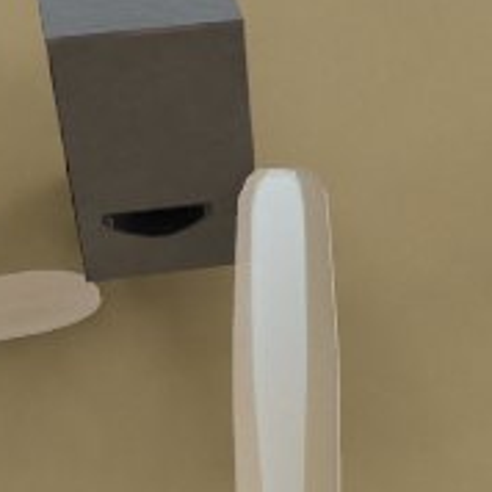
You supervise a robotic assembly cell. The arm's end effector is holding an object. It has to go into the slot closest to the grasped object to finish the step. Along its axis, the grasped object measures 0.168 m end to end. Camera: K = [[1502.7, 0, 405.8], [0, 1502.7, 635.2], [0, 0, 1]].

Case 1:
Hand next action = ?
Swing the object's tail end 9.2 degrees right and 2.0 degrees away from the camera, pivoting on its leading end. Move the object 18.5 mm left and 2.6 mm away from the camera. Then guide it straight in.
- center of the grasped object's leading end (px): [282, 169]
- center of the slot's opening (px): [158, 222]
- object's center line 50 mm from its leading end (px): [290, 376]
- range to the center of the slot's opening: 21.9 cm
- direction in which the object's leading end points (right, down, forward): [-0.08, -0.69, 0.72]
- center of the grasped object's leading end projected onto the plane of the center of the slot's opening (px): [280, 165]
